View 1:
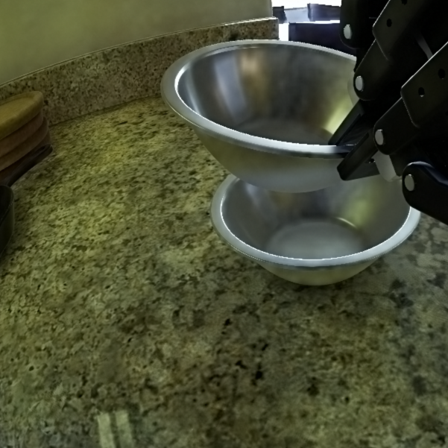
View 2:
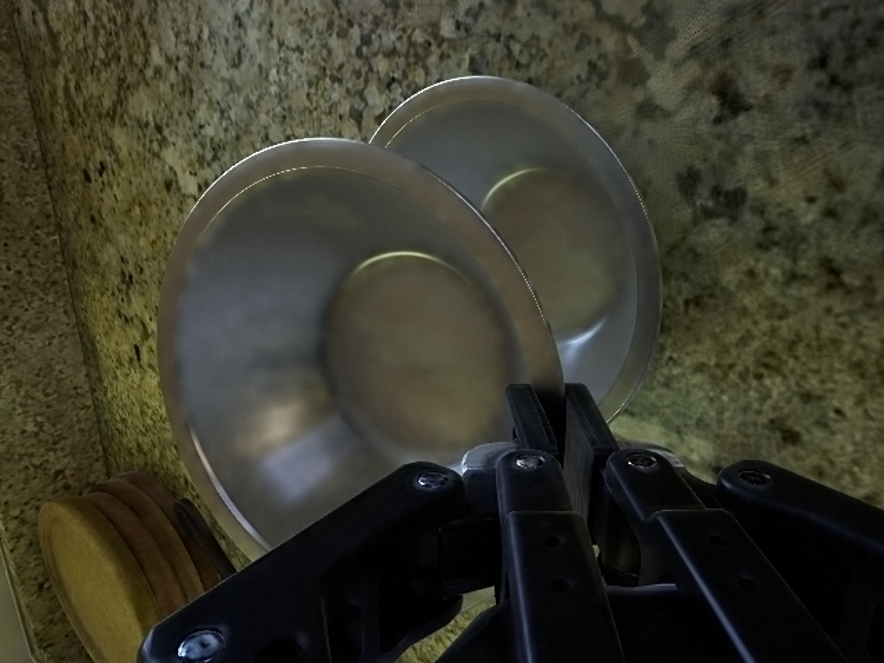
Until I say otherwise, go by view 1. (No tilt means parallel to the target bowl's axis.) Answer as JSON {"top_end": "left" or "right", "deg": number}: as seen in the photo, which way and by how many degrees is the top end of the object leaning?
{"top_end": "right", "deg": 11}

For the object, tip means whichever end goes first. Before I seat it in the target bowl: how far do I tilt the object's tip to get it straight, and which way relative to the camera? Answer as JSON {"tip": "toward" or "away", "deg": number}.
{"tip": "toward", "deg": 7}

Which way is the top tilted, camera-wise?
Toward the camera.

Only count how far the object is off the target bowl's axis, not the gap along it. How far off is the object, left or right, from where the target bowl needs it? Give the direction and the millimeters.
18.6 mm left

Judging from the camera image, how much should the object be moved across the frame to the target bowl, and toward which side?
18.6 mm toward the right

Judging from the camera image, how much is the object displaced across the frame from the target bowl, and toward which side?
18.6 mm toward the left

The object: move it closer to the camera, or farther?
Farther
